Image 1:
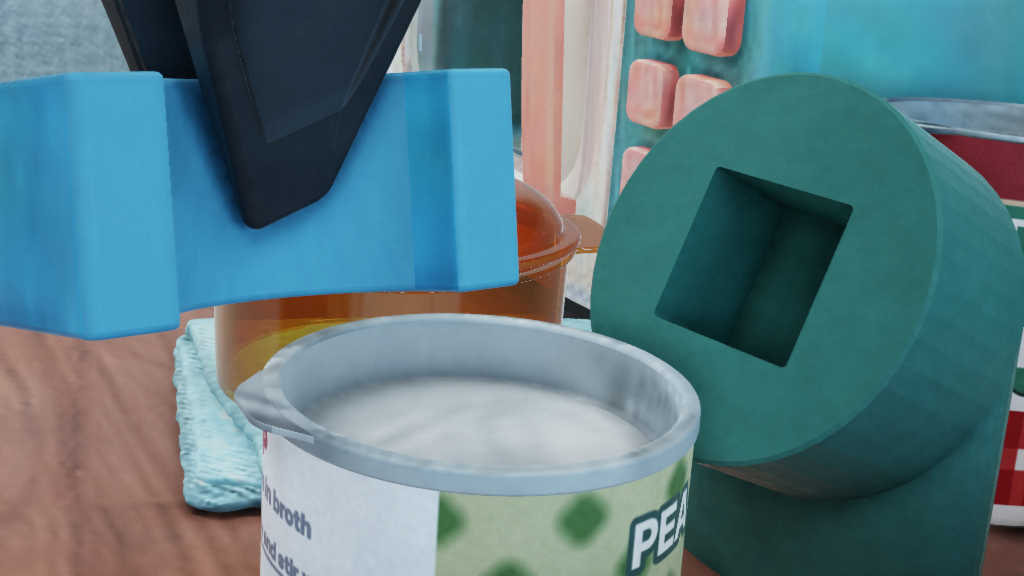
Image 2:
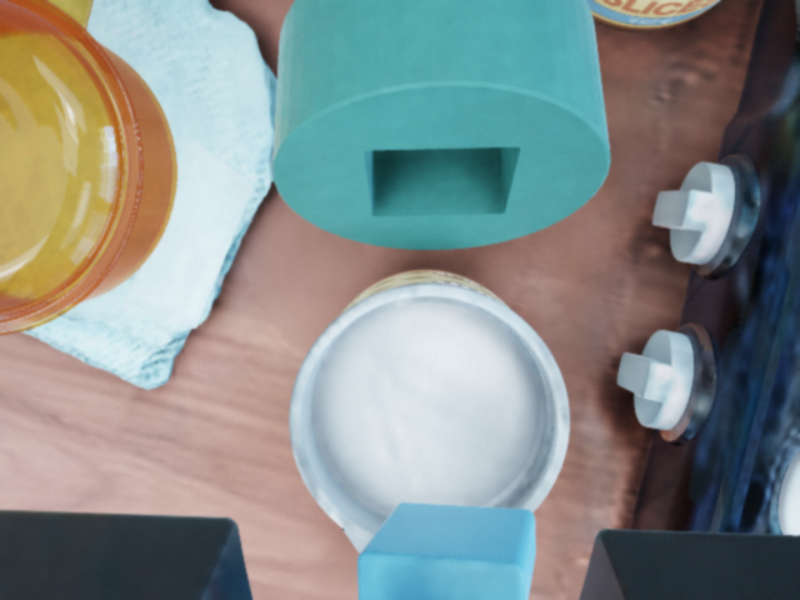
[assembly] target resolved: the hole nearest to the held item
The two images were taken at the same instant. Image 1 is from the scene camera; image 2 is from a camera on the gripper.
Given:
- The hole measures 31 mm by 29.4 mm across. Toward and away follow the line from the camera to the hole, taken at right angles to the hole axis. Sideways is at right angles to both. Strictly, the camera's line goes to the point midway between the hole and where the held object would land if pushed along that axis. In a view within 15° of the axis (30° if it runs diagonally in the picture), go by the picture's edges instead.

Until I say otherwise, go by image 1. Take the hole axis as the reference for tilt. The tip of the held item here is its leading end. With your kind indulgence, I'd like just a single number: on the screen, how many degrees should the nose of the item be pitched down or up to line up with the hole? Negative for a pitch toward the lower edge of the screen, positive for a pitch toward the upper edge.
-23.0°

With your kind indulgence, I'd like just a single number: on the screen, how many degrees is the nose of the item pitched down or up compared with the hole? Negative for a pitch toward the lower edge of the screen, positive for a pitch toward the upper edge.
+23.0°

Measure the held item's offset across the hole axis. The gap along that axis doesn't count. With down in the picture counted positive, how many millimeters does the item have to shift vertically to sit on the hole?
-9.6 mm

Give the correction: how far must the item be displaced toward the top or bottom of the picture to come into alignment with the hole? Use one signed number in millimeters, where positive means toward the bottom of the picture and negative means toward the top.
-9.6 mm

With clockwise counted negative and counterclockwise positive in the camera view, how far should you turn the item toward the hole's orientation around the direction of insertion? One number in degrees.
-13.3°

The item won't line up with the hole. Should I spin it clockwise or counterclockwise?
Spin it 13.3° clockwise.
